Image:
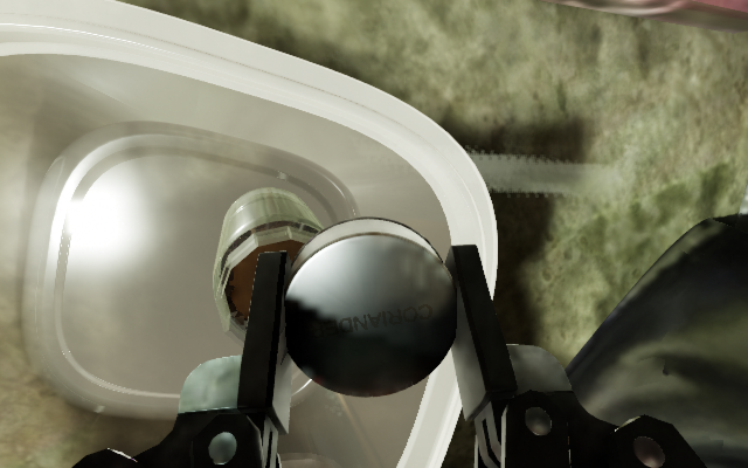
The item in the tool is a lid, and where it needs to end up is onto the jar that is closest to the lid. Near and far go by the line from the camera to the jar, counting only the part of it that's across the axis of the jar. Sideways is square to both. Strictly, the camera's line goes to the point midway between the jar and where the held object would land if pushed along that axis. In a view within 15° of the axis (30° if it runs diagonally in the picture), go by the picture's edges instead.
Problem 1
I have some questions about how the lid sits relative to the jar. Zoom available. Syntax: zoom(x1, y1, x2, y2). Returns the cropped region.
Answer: zoom(130, 28, 570, 468)
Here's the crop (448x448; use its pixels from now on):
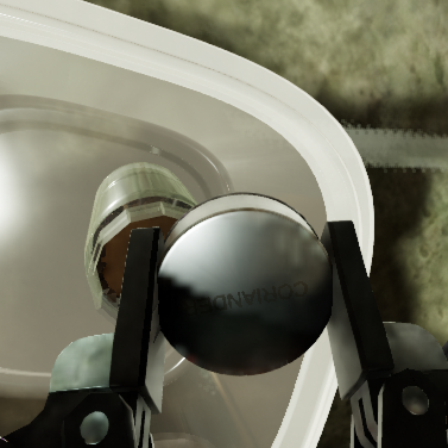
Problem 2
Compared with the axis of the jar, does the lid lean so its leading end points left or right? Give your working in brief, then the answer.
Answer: Leading end at [241, 272]
10 mm back along its center line: [243, 289]
If it were straight, that would be at [253, 288]
The difference has a component of 8.7 px left
At about 4.08 px/mm, that's 8.7 / 4.08 = 2.1 mm
Its rear end leans asin(2.1 / 10) = 12° that way, so its leading end points right
Answer: right
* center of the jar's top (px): [160, 276]
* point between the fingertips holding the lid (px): [240, 240]
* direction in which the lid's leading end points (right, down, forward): [-0.07, -0.26, 0.96]
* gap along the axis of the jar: 9.6 mm
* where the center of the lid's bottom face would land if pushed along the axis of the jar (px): [232, 260]
